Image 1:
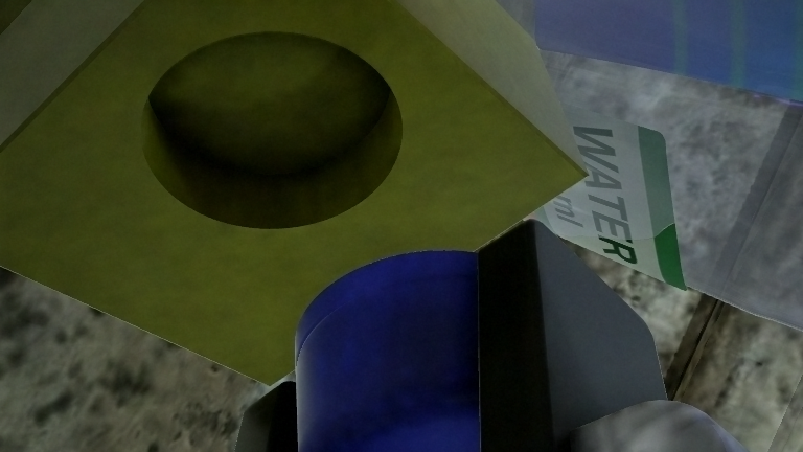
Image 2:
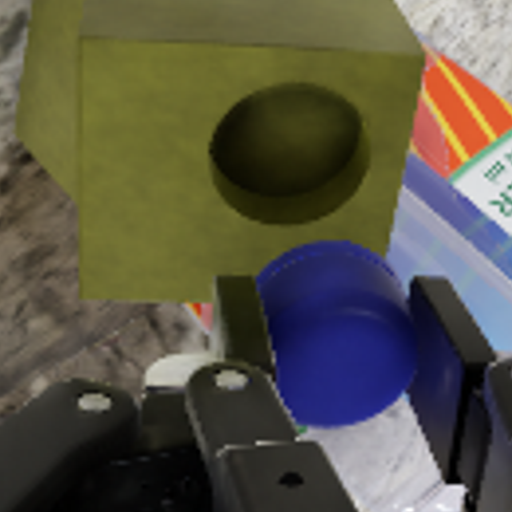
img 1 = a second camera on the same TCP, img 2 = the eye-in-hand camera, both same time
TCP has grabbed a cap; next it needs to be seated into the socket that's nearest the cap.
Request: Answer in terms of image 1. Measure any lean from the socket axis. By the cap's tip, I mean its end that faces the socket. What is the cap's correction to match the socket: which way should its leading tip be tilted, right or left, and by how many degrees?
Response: Left, 3 degrees
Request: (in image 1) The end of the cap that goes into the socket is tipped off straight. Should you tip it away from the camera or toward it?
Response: toward
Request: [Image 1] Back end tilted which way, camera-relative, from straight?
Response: Toward the camera.
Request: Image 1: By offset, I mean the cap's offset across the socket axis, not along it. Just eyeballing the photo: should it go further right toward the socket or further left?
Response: It should go further left.
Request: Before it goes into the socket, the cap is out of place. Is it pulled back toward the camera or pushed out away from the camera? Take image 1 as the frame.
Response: Pushed out
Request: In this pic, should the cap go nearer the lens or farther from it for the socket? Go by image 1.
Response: Nearer
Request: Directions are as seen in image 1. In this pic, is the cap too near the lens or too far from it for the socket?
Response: Too far
